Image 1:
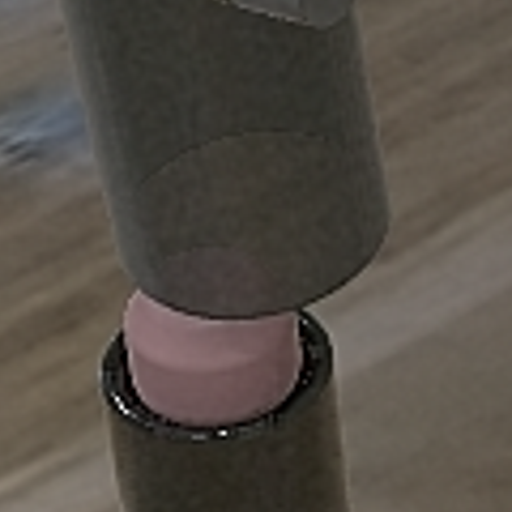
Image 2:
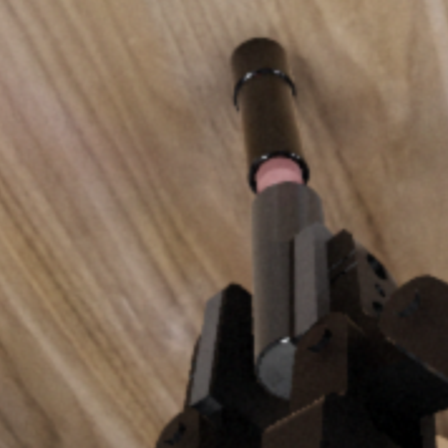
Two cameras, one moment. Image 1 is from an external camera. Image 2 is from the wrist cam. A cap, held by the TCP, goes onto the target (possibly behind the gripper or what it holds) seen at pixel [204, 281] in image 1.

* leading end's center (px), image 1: (252, 223)
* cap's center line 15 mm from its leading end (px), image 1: (218, 53)
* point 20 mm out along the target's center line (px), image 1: (171, 37)
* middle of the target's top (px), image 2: (281, 193)
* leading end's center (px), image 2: (287, 213)
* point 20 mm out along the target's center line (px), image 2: (290, 245)
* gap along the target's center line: 3 mm
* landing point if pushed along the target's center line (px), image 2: (286, 206)
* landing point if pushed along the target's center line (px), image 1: (256, 255)

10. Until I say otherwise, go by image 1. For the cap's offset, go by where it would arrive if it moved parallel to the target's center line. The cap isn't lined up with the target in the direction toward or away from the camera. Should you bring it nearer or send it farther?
Nearer

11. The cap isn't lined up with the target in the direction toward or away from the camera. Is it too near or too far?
Too far

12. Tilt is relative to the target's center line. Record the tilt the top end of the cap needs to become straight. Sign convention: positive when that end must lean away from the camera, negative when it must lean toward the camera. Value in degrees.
4.7°

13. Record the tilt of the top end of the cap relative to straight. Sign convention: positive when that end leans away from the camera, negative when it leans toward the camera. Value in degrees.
-4.7°

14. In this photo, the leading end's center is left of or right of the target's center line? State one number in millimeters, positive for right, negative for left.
4

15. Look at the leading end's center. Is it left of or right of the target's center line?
right

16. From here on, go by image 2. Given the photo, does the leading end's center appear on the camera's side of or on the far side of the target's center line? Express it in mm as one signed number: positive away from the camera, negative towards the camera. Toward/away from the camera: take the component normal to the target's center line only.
4

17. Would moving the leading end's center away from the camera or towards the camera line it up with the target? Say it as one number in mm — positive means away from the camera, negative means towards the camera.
-4
